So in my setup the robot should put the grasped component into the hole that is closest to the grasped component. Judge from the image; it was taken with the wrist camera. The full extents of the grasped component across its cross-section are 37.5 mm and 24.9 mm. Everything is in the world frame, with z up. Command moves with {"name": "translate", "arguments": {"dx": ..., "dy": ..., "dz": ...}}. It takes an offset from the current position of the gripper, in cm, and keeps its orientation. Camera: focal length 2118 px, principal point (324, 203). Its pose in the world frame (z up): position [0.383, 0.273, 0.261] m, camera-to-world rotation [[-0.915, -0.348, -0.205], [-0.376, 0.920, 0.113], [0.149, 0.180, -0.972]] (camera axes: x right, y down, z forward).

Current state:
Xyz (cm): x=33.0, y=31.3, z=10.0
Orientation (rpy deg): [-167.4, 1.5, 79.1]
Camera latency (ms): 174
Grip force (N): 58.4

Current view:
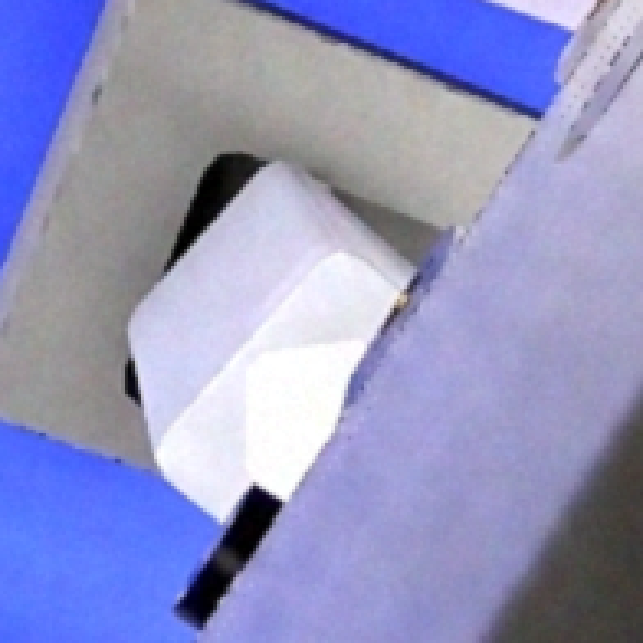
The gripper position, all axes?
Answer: x=33.0, y=31.3, z=10.0
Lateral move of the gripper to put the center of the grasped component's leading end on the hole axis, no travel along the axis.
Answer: {"name": "translate", "arguments": {"dx": -0.1, "dy": -0.2, "dz": 0.0}}
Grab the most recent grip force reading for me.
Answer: 58.4 N
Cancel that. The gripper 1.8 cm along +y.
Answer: {"name": "translate", "arguments": {"dx": 0.0, "dy": 1.8, "dz": 0.0}}
